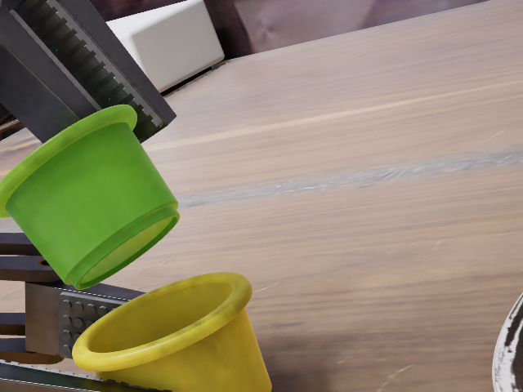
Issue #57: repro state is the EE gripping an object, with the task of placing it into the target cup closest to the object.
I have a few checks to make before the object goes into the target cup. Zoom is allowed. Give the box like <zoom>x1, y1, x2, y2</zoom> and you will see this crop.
<zoom>0, 72, 320, 392</zoom>
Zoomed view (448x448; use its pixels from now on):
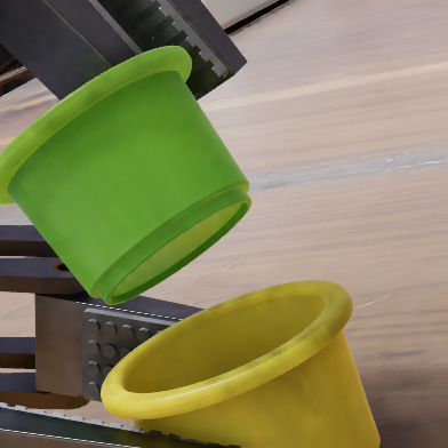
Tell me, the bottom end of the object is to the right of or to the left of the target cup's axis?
left
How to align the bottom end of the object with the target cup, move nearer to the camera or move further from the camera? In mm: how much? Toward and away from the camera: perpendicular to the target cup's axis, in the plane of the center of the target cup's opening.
nearer, 1.5 mm
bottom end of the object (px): [180, 253]
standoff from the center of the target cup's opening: 19.8 mm
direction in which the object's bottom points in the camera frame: [0.59, 0.80, -0.14]
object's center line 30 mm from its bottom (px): [96, 135]
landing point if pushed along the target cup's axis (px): [217, 339]
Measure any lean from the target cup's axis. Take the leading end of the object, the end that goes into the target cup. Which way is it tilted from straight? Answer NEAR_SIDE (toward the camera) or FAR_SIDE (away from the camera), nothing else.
NEAR_SIDE
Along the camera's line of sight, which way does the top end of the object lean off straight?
Away from the camera
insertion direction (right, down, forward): [0.37, 0.90, 0.23]
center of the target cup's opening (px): [223, 338]
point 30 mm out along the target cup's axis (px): [166, 207]
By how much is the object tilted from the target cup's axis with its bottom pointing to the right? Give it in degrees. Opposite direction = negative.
12
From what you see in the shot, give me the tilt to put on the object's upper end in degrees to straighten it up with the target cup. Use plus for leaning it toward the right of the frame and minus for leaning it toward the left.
12°
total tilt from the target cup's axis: 26°
